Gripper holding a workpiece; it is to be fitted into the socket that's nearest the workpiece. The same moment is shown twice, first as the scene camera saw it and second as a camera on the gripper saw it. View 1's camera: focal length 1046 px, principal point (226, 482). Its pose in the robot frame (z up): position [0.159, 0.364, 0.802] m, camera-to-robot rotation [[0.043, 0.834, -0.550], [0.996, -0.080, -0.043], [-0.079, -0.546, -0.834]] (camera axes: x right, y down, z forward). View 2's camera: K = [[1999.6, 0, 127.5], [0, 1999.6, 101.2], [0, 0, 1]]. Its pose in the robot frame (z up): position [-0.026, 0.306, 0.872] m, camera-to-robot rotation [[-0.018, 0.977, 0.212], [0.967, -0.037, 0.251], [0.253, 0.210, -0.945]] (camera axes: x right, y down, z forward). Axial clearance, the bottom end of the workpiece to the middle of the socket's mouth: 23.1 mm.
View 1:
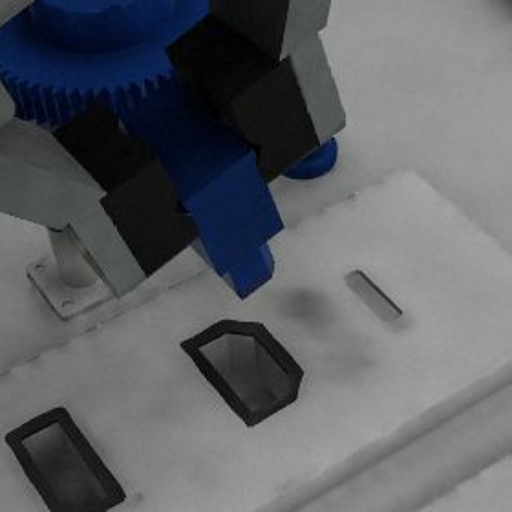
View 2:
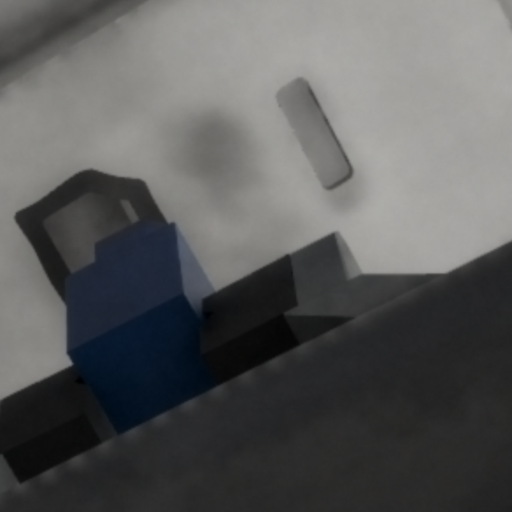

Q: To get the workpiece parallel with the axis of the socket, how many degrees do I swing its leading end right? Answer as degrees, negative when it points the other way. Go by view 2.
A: -13
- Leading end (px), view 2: (166, 292)
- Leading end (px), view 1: (233, 255)
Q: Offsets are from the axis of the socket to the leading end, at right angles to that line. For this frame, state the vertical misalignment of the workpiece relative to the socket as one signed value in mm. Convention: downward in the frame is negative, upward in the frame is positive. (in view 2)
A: +3.9 mm
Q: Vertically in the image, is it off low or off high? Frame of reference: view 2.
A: High
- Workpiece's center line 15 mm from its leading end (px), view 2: (173, 356)
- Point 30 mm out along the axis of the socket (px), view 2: (189, 350)
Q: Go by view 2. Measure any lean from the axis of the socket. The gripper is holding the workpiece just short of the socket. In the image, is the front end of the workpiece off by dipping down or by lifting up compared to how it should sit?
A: up
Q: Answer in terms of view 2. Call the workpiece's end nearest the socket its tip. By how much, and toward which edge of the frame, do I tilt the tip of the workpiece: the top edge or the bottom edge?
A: 6° toward the bottom edge
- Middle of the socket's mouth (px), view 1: (247, 365)
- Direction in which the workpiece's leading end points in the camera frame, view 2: [-0.03, -0.32, 0.95]
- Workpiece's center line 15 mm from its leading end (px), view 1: (204, 194)
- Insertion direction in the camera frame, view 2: [-0.25, -0.21, 0.94]
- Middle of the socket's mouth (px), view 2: (115, 264)
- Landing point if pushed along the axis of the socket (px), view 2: (112, 231)
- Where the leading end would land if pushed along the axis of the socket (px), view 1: (243, 349)
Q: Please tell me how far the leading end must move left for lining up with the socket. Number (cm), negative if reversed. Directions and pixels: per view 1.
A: -0.04
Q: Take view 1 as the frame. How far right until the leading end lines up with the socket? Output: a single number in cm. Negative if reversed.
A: 0.04
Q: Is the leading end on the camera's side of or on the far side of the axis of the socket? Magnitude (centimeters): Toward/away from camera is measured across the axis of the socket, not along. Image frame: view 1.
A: 0.39 cm to the far side
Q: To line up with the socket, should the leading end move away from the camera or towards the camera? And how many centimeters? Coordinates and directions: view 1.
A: 0.39 cm towards
